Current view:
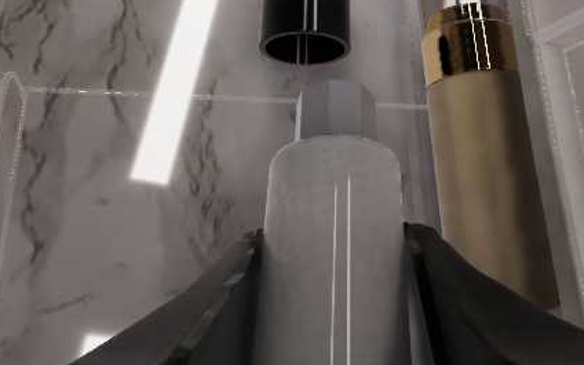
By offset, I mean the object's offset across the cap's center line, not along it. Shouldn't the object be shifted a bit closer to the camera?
No

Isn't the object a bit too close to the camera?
Yes

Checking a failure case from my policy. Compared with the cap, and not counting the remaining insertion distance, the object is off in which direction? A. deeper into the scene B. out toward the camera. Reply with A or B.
B

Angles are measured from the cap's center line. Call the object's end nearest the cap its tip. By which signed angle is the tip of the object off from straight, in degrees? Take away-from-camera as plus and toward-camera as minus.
+14.7°

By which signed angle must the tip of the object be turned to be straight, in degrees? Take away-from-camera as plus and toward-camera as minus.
-14.7°

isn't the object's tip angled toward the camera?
no

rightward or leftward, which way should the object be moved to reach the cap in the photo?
leftward

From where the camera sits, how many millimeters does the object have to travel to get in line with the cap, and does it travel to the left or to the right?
9.1 mm, to the left

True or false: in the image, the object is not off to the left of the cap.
True
